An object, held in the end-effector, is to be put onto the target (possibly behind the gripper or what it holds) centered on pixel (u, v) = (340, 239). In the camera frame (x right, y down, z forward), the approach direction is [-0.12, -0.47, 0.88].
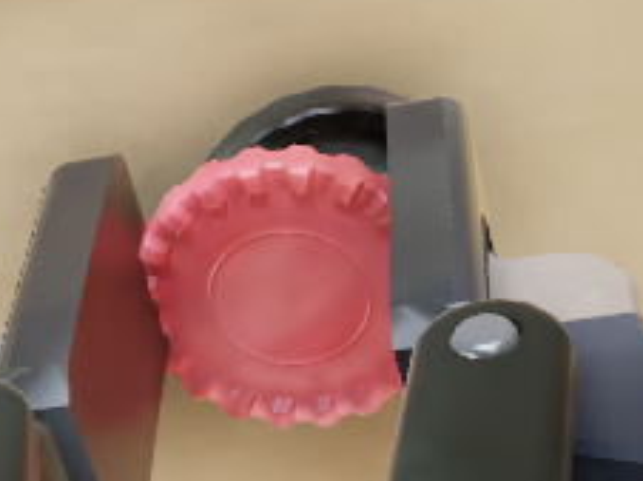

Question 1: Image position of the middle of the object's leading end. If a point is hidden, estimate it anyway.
[291, 275]
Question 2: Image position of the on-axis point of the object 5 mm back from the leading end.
[289, 304]
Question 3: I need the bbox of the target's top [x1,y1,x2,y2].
[193, 109, 486, 358]
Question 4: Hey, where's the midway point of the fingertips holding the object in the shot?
[275, 211]
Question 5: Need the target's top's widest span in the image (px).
297
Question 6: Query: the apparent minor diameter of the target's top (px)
246
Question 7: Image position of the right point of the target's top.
[483, 191]
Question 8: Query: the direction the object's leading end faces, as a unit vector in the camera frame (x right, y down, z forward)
[0.11, -0.48, 0.87]
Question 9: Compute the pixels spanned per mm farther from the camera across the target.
7.7
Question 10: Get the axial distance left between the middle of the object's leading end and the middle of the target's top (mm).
8
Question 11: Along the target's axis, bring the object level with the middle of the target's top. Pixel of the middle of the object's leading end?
[279, 236]
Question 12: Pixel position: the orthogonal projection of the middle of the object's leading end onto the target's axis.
[354, 278]
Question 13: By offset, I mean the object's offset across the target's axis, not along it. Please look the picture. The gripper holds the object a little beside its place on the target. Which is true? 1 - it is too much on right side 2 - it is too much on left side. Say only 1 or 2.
2
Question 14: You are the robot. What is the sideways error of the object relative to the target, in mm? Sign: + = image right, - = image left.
-6 mm
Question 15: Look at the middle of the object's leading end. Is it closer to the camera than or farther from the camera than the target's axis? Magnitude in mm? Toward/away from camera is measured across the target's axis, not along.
3 mm closer
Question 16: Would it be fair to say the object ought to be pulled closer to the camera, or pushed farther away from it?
pushed
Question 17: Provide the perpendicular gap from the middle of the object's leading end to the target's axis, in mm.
7
